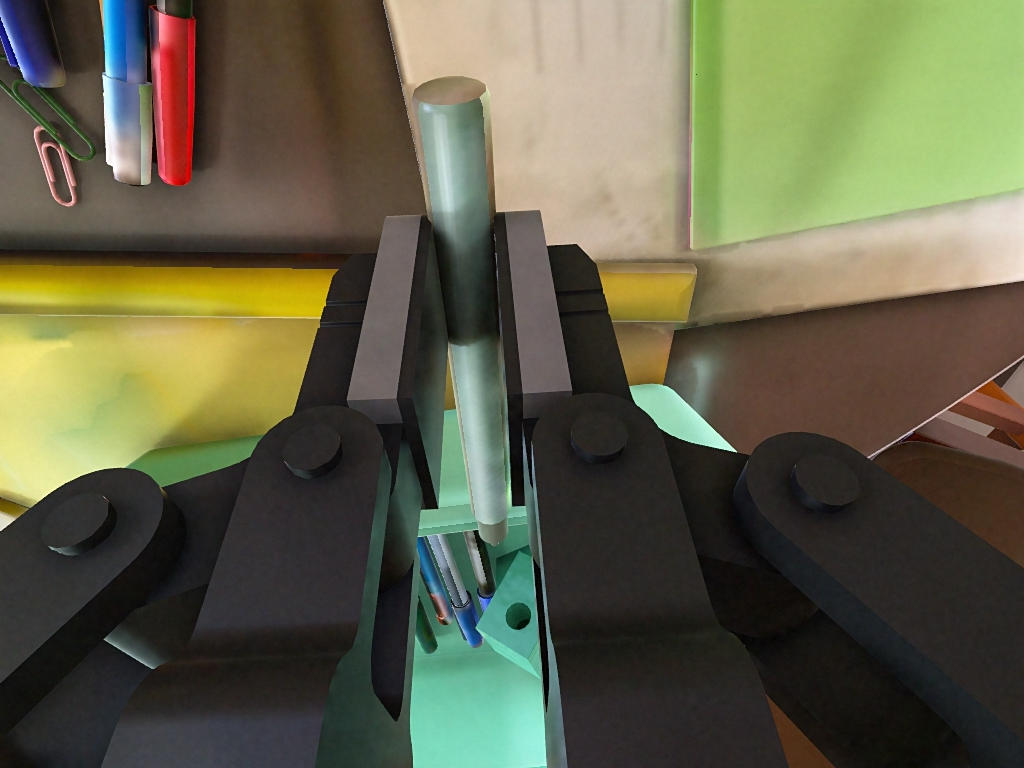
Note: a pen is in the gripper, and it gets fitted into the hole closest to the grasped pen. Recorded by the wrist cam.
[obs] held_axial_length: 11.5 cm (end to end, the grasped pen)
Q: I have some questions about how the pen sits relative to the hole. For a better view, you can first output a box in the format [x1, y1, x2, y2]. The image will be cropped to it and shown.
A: [370, 430, 650, 710]
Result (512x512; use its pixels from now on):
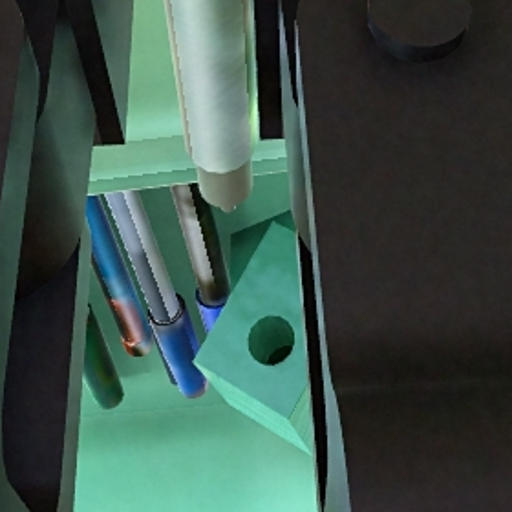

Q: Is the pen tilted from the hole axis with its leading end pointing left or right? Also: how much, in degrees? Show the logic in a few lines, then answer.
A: Leading end at (228, 208)
30 mm back along its center line: (217, 94)
If it were straight, that would be at (186, 123)
The difference has a component of 28.7 px right
At about 7.98 px/mm, that's 28.7 / 7.98 = 3.6 mm
Its tail end leans asin(3.6 / 30) = 7° that way, so its leading end points left
Final answer: 7 degrees left

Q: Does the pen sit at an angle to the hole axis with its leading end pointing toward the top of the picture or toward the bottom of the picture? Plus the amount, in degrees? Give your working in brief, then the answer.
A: Leading end at (228, 208)
30 mm back along its center line: (217, 94)
If it were straight, that would be at (186, 123)
The difference has a component of 29.3 px toward the top of the picture
At about 7.48 px/mm, that's 29.3 / 7.48 = 3.9 mm
Its tail end leans asin(3.9 / 30) = 7° that way, so its leading end points toward the bottom of the picture
Final answer: 7 degrees down

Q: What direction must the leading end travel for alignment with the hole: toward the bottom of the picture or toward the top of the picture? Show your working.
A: Leading end at (228, 208), hole at (271, 340)
Gap along the axis ≈ 86.8 mm
Pushed straight in, it lands at (297, 350)
Its miss has a component of 11.1 px toward the bottom of the picture
Scale that way ≈ 4.94 px/mm
Offset = 11.1 / 4.94 = 2.2 mm
Final answer: up

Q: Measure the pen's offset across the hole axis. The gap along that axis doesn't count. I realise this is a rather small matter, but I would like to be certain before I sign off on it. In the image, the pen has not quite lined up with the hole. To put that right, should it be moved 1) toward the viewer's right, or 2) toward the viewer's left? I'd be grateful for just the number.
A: 2

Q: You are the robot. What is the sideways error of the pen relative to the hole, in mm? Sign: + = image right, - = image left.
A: +5.7 mm
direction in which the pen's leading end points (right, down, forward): [0.02, 0.68, 0.73]
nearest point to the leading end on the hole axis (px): (190, 195)
